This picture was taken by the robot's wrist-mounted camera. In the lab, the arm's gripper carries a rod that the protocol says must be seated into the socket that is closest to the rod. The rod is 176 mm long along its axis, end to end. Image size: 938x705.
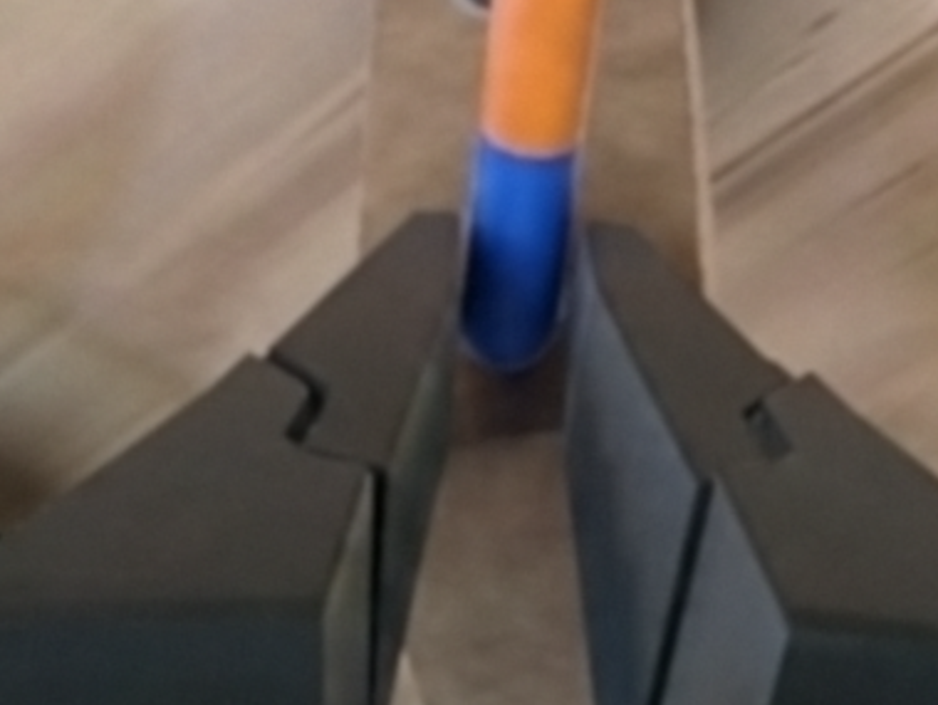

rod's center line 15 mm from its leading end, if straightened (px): [474, 235]
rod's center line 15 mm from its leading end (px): [520, 217]
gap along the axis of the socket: 1 mm
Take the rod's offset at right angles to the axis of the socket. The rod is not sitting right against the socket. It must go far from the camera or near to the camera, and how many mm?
Far from the camera, by 7 mm.
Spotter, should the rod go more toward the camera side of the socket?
No
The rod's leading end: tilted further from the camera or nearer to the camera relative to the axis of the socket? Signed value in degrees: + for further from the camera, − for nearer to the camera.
-6
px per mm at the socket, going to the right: 11.5
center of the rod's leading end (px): [503, 358]
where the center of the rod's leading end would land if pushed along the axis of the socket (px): [505, 368]
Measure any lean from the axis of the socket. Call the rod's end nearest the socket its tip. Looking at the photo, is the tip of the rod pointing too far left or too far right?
It's pointing too far left.
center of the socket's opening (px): [510, 307]
